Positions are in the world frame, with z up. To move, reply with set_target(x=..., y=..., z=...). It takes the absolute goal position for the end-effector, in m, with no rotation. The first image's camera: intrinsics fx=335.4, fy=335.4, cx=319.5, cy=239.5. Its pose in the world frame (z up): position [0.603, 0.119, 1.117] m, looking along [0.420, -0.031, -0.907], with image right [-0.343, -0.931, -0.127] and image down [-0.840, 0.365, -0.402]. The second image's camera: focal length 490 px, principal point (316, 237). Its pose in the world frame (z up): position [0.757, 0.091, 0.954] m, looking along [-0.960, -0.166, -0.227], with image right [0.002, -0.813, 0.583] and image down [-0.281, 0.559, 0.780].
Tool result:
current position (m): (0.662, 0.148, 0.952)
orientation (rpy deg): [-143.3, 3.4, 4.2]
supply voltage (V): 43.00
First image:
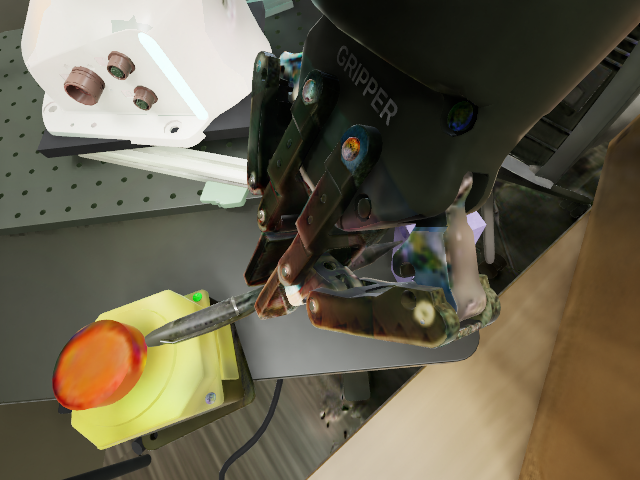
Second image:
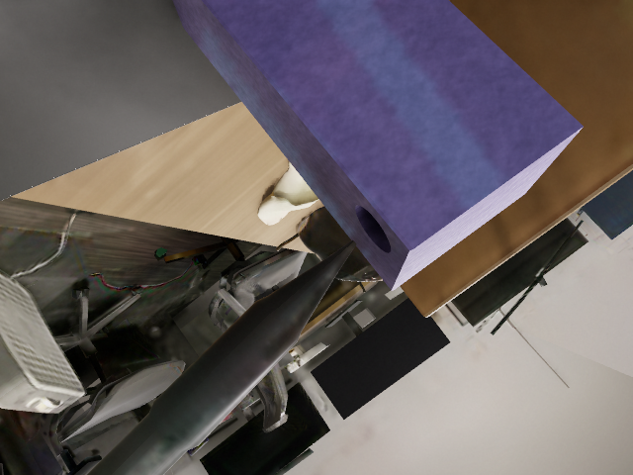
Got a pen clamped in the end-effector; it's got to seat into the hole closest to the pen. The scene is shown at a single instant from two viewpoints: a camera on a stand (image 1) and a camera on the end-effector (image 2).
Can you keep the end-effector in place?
set_target(x=0.662, y=0.148, z=0.952)
